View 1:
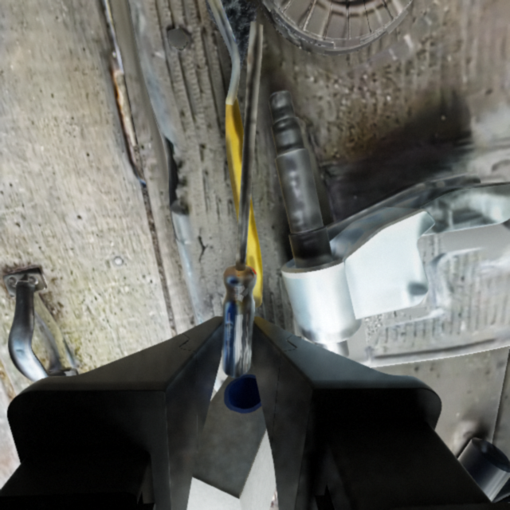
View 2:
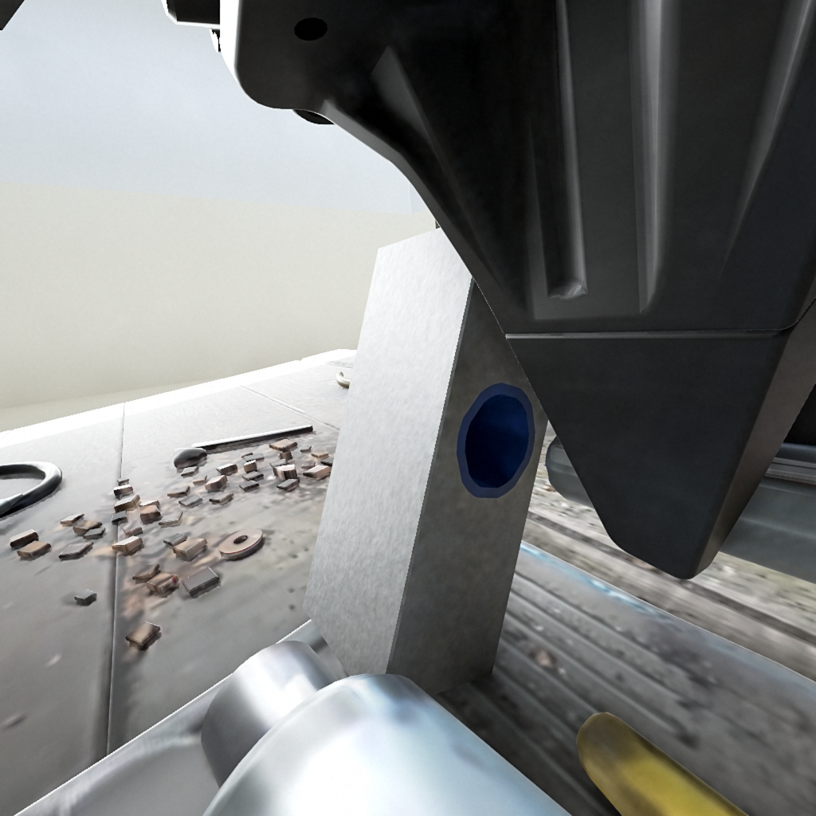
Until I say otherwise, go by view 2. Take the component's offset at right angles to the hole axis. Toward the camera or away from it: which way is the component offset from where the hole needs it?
Away
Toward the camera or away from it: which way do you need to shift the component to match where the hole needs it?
Toward
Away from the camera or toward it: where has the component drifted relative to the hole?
Away from it
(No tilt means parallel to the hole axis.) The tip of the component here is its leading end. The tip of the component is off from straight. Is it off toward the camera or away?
away
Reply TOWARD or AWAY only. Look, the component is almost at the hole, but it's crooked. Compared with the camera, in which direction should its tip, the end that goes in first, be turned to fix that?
TOWARD
